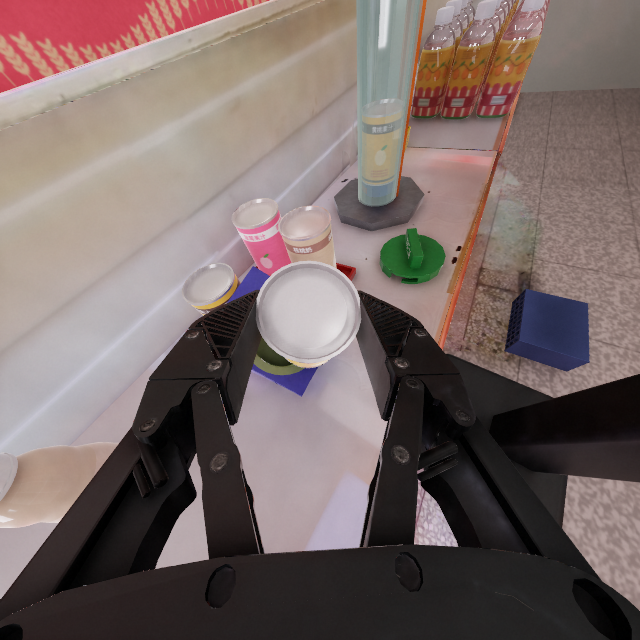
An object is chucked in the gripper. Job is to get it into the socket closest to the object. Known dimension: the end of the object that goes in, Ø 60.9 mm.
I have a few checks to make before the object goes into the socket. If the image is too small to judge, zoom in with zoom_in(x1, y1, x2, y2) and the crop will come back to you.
zoom_in(190, 230, 370, 410)
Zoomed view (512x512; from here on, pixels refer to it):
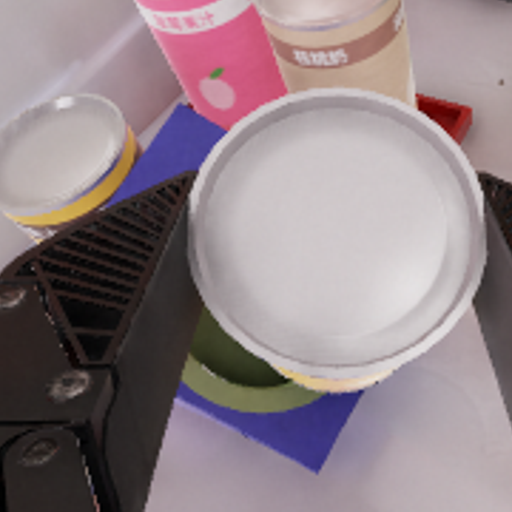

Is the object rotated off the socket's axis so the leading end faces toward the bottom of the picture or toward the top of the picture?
Down

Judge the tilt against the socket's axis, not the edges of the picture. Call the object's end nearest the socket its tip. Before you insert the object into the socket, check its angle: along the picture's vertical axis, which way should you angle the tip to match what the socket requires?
Up

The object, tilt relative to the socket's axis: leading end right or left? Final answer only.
Right

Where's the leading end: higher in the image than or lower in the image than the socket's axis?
Lower

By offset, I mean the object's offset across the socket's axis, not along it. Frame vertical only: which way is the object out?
Toward the bottom
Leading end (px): (337, 303)
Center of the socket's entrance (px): (267, 295)
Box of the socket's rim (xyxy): [170, 205, 357, 388]
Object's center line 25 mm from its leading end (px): (337, 289)
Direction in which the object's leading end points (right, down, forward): [-0.05, 0.25, 0.97]
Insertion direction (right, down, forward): [-0.21, 0.17, 0.96]

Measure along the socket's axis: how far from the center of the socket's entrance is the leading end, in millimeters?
Can't tell exactly from nearly end-on: roughly 2 to 25 mm. A look from the side would settle it.
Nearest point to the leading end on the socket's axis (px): (268, 293)
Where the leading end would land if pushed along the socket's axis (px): (334, 305)
